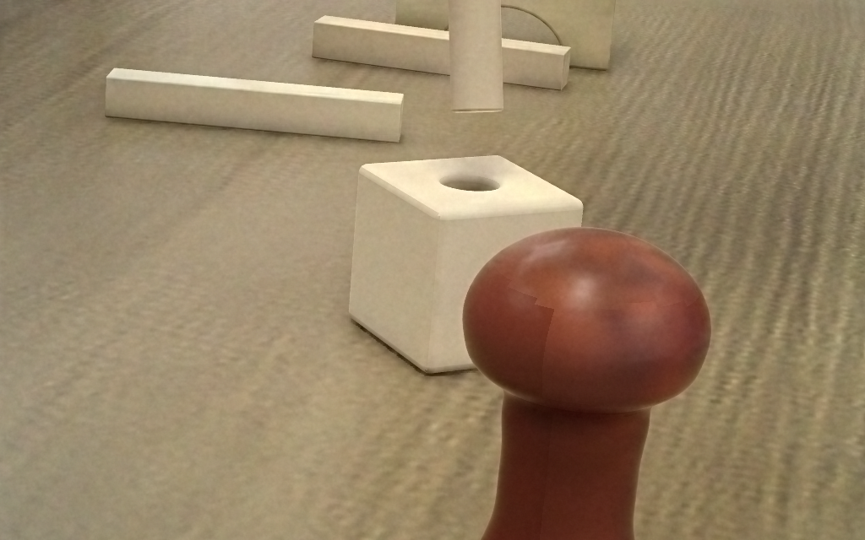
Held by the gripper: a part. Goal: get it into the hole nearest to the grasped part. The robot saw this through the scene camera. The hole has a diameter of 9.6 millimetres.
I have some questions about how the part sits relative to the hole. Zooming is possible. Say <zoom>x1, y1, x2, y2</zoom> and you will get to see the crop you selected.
<zoom>300, 0, 590, 290</zoom>
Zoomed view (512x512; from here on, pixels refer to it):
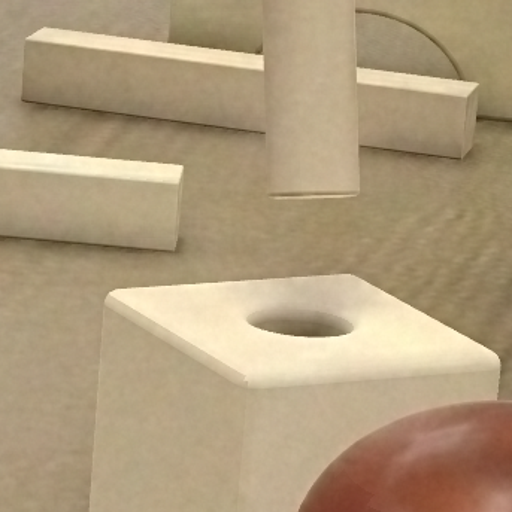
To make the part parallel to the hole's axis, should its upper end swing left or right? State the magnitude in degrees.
right, 7°
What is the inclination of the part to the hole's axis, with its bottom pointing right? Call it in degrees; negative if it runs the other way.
7
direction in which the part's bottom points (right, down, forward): [0.03, 1.00, 0.04]
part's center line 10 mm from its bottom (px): [310, 92]
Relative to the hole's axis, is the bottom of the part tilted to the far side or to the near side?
near side
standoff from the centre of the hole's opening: 12.3 mm
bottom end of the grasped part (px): [313, 197]
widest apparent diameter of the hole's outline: 106 px
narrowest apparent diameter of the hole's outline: 29 px
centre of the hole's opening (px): [300, 319]
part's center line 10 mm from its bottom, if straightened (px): [322, 95]
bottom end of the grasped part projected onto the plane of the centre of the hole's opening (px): [302, 320]
